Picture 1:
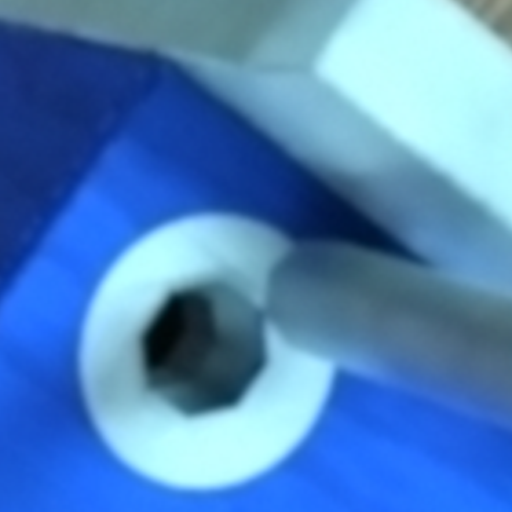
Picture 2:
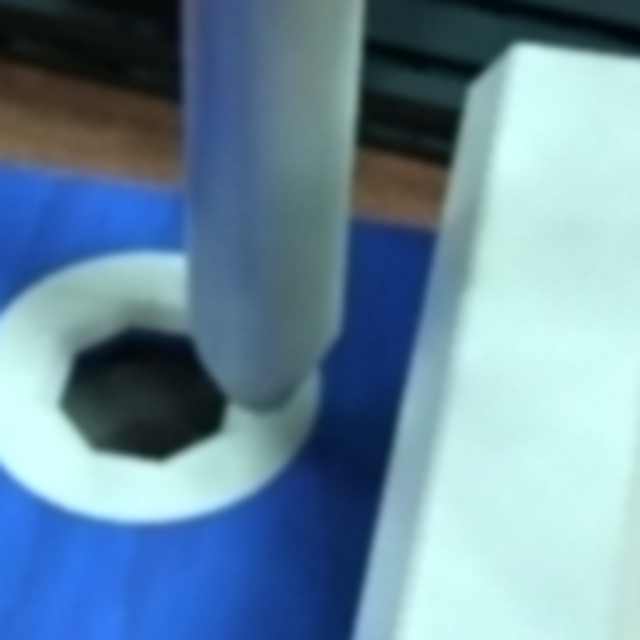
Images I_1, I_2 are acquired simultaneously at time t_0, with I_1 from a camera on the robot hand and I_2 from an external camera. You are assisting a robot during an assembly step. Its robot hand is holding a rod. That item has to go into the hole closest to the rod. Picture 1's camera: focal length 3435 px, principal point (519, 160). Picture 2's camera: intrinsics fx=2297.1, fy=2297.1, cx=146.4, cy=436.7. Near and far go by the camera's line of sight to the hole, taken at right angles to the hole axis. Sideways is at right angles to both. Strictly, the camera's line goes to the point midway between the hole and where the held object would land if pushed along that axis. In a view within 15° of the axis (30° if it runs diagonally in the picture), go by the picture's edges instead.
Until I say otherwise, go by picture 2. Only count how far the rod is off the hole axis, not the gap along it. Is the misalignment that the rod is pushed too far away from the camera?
No
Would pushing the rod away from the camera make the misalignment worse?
No
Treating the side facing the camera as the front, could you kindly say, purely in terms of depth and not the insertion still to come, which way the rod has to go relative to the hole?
Toward the back
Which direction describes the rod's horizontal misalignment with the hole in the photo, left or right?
Right
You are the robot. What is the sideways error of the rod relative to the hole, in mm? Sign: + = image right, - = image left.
+6 mm
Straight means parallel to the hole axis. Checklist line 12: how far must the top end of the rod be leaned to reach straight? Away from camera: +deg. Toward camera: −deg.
-2°
